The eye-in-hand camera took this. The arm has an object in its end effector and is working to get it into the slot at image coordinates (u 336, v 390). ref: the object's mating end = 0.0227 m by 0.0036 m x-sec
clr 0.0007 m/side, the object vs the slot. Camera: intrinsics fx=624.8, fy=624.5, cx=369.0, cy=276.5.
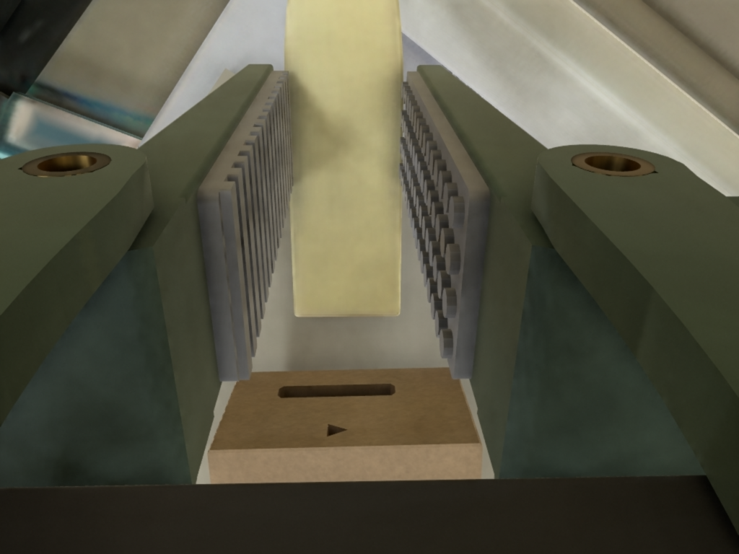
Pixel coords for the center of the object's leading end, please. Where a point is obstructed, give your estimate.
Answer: (347, 315)

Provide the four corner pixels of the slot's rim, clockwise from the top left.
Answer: (279, 386), (394, 383), (395, 395), (276, 398)

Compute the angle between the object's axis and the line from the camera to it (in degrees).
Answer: 72°

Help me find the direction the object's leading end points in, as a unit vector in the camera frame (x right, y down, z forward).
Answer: [0.00, 0.97, 0.25]

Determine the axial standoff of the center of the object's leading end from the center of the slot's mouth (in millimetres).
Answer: 13 mm

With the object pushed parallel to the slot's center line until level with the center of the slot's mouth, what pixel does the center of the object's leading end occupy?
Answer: (349, 370)

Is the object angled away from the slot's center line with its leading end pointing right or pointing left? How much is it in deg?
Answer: Left, 1°

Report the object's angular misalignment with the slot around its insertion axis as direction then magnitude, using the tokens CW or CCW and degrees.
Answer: CCW 2

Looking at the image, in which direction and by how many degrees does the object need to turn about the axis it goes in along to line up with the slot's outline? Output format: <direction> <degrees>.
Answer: clockwise 2

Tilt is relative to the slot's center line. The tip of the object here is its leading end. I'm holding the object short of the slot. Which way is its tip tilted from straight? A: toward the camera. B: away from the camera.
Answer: A

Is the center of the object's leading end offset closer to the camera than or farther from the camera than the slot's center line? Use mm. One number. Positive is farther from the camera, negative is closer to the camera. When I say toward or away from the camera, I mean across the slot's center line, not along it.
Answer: 9

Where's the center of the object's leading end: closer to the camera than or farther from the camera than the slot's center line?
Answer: Farther

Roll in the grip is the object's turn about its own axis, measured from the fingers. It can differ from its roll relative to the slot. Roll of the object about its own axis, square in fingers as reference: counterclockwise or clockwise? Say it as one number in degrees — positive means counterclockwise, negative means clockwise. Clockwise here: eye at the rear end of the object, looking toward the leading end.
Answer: 1

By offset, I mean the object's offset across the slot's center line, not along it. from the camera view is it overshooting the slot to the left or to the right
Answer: to the right
